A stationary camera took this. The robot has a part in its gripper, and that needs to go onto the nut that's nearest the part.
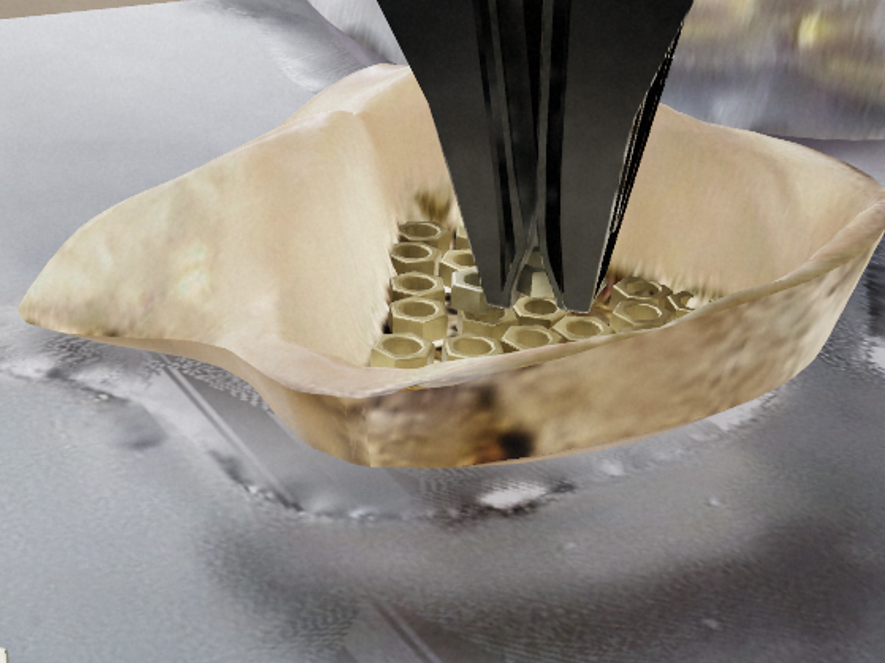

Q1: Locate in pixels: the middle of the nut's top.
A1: [532, 337]
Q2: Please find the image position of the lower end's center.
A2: [538, 283]
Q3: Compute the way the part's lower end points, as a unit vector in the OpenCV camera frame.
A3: [0.00, 0.78, 0.63]
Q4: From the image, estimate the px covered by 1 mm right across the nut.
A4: 7.2
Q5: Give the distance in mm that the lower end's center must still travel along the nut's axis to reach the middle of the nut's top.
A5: 8.2 mm
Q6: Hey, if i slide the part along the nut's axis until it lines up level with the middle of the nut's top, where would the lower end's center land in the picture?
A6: [532, 338]
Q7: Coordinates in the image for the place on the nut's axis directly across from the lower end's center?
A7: [538, 282]
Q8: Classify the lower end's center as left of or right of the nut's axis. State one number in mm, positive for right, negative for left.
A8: 0.1
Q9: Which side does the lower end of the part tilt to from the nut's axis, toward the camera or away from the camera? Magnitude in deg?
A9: 3° away
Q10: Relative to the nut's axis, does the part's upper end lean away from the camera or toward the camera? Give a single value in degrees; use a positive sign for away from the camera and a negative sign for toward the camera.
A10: -3
